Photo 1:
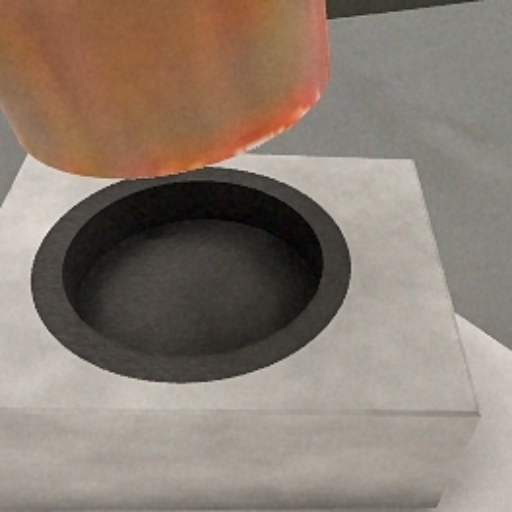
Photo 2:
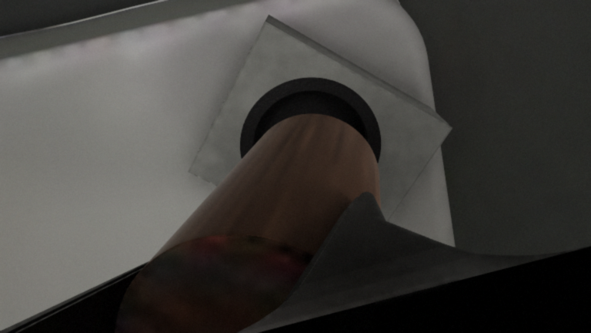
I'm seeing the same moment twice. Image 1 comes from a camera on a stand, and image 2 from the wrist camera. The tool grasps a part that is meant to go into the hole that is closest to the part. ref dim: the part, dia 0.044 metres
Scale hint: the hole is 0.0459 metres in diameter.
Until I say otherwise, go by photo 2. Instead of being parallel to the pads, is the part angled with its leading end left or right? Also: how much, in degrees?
left, 1 deg
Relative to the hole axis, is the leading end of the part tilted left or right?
right
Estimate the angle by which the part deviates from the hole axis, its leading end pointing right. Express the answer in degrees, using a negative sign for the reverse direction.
8
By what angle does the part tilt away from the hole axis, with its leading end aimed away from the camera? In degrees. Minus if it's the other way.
5
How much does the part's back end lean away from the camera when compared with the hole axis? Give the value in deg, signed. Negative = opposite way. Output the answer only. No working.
-5
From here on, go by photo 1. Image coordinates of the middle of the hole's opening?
(196, 256)
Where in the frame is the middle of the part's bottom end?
(174, 85)
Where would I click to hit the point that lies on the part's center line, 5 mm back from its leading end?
(164, 50)
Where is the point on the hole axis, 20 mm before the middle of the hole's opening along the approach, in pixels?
(186, 160)
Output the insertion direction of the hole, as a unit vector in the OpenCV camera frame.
[-0.06, 0.68, 0.73]
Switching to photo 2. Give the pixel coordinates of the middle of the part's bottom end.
(313, 178)
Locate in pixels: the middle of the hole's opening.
(310, 147)
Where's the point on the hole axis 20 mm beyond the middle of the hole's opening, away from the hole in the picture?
(312, 165)
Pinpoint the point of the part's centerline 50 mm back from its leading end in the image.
(290, 241)
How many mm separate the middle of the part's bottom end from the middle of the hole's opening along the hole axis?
32.2 mm
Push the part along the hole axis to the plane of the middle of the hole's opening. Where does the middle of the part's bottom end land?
(309, 147)
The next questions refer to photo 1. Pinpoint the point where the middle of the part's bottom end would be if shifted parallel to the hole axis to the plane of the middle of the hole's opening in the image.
(193, 255)
